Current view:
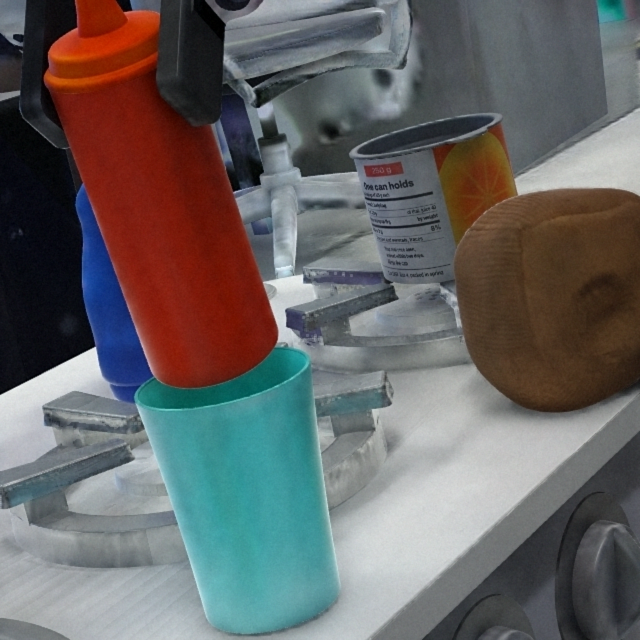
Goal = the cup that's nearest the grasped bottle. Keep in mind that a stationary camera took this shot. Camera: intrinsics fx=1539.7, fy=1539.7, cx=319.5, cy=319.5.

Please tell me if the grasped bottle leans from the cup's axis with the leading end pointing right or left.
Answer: Right
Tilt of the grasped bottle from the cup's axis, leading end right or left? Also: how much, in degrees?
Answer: Right, 6°
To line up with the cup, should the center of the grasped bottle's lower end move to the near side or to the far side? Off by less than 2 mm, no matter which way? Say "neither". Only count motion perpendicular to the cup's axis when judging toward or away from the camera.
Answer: neither
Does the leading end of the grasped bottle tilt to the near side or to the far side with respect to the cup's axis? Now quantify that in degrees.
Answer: Far side, 14°
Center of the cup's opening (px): [222, 376]
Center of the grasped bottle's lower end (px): [215, 351]
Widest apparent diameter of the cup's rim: 171 px
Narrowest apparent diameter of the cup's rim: 48 px
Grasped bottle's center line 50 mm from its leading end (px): [158, 188]
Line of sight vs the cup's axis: 74°
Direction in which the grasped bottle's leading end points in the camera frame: [0.25, 0.83, 0.50]
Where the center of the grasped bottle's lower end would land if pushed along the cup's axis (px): [221, 376]
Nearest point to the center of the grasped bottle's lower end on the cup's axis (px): [216, 351]
